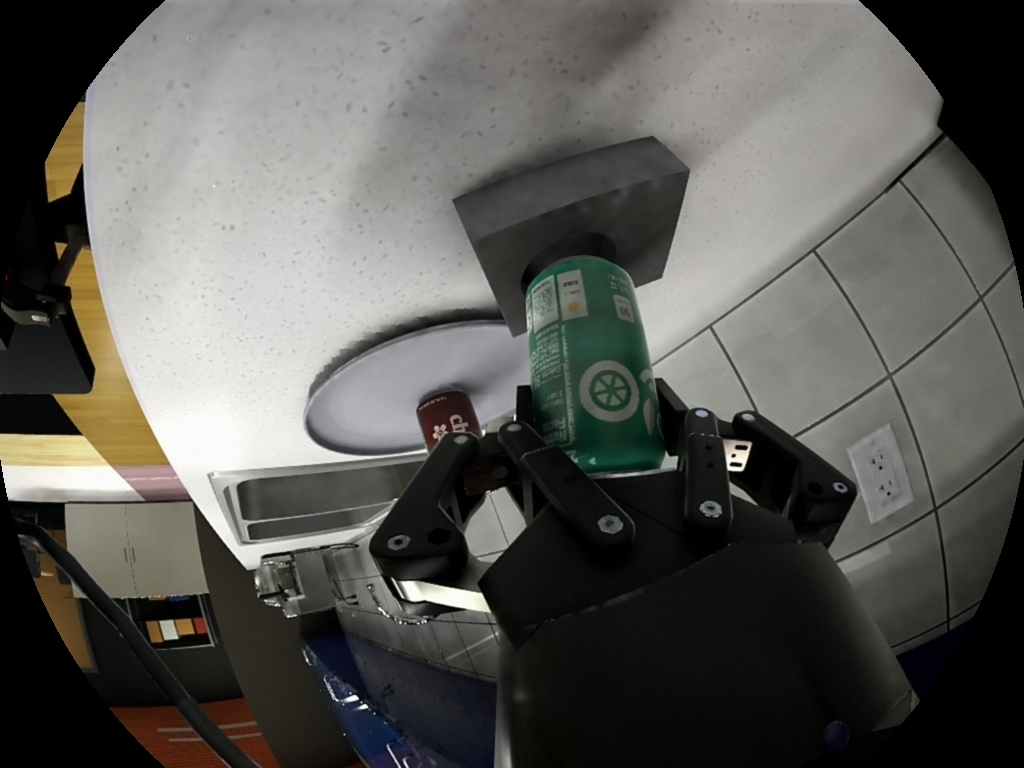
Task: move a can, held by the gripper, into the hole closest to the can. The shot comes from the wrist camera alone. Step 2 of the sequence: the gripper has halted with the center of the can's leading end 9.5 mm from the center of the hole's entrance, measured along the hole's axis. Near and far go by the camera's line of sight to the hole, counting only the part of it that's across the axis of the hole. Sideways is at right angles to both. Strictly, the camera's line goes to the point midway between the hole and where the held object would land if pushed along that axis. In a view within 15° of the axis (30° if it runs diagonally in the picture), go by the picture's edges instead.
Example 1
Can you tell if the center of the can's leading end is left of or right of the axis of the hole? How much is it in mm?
right, 0.6 mm
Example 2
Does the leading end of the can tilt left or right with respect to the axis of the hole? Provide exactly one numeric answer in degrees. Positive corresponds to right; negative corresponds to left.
17
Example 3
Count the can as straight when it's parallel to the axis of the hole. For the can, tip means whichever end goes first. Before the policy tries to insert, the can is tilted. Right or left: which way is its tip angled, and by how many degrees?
Right, 17 degrees
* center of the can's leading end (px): (578, 283)
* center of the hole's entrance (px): (569, 271)
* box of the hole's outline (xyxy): [520, 232, 616, 303]
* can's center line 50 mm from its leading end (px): (590, 367)
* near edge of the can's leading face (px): (564, 256)
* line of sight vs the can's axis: 53°
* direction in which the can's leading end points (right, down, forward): [-0.03, -0.93, 0.37]
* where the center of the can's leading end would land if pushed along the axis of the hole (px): (570, 270)
